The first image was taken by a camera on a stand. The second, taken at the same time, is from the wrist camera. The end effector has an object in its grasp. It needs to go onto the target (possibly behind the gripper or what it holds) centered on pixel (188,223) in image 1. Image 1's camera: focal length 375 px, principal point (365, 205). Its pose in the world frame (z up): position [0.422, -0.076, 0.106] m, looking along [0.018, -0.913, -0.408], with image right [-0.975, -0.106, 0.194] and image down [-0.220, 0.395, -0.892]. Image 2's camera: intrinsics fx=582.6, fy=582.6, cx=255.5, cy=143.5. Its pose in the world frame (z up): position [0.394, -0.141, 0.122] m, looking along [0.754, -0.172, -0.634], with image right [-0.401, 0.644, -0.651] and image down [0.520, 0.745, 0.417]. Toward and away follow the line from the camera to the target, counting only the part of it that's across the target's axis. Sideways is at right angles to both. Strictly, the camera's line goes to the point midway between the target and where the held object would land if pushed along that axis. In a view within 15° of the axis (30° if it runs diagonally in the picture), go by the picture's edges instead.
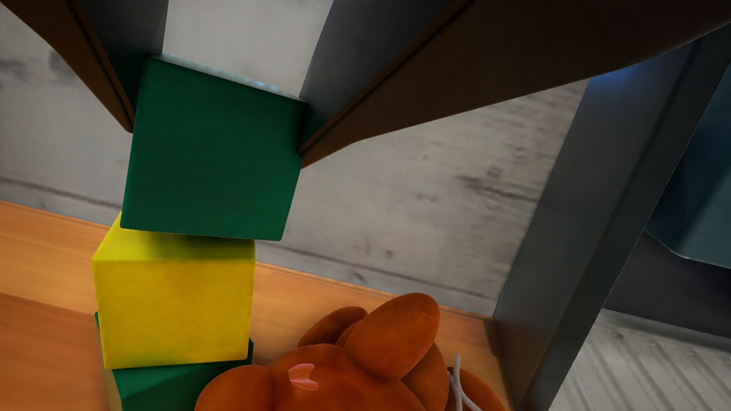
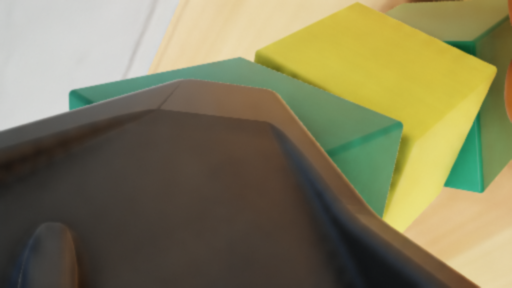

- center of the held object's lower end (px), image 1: (200, 207)
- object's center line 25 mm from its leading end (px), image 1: (224, 94)
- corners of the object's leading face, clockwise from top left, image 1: (127, 175), (251, 193), (281, 242), (118, 230)
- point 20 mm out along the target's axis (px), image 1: (188, 139)
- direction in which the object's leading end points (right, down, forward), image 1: [-0.30, 0.92, 0.26]
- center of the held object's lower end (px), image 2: (300, 176)
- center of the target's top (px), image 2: (308, 167)
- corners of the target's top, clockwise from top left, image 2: (253, 48), (415, 140), (360, 279), (232, 186)
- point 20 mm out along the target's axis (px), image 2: (221, 232)
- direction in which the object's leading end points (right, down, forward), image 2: [0.70, -0.24, 0.67]
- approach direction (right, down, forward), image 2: [0.65, -0.42, 0.63]
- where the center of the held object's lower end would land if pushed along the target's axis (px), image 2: (321, 160)
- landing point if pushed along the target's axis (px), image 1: (200, 228)
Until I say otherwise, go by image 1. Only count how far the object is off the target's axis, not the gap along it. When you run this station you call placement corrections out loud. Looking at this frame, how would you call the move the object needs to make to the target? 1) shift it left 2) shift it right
1
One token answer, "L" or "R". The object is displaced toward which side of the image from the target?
R
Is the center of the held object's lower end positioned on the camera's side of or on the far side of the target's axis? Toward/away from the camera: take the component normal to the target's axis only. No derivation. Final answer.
camera's side
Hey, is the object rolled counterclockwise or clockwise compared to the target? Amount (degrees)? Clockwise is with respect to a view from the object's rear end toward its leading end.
counterclockwise, 11.1°
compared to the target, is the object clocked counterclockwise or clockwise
counterclockwise
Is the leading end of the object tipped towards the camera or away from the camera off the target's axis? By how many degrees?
towards, 5.4°
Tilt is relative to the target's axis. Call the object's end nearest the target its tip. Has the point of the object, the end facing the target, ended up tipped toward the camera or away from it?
Toward the camera
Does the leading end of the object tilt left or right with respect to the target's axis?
left
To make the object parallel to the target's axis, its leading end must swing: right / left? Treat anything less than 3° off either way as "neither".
right
